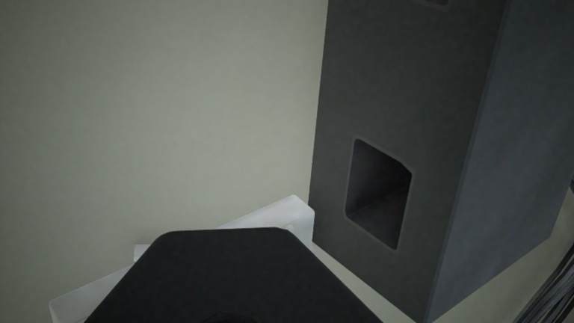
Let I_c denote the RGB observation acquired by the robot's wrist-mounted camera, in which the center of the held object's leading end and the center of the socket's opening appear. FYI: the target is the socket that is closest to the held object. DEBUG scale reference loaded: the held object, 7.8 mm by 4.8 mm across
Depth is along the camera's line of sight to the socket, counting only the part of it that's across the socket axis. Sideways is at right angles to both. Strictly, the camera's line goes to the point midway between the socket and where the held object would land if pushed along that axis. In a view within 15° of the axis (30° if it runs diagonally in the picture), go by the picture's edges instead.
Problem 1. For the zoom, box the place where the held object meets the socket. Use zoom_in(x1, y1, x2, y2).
zoom_in(240, 120, 430, 310)
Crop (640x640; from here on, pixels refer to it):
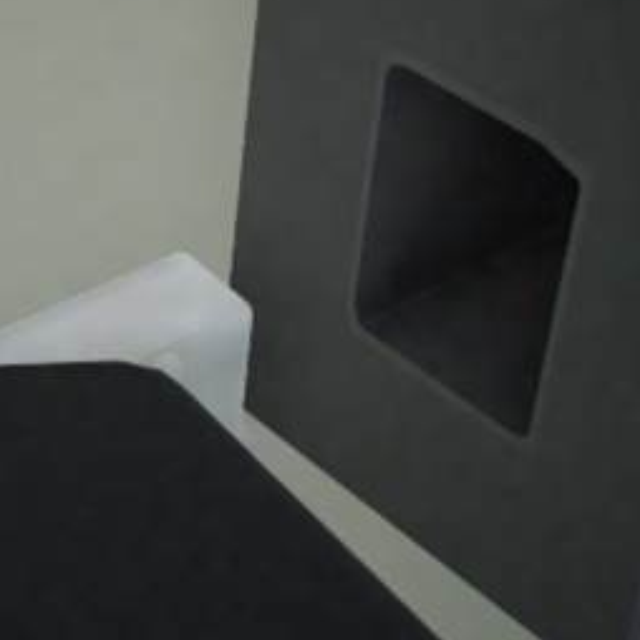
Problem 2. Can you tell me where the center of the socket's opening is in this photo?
(458, 250)
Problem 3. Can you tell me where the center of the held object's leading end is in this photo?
(228, 356)
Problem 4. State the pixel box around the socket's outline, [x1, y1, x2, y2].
[351, 56, 584, 443]
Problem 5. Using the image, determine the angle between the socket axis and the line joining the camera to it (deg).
48
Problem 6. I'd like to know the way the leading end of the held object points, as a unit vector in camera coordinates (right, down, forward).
[0.79, -0.31, 0.53]
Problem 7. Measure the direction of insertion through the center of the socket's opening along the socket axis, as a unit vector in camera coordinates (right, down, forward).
[0.77, -0.29, 0.57]
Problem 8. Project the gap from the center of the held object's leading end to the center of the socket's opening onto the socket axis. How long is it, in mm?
9.1 mm
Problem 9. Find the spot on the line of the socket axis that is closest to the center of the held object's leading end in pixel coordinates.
(284, 333)
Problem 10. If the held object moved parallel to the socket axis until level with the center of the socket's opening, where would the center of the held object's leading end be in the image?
(398, 275)
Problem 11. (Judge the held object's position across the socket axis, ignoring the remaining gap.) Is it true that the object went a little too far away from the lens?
Yes
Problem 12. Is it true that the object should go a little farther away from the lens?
No
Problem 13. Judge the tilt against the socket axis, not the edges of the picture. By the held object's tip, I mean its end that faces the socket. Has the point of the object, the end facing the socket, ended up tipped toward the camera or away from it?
Toward the camera
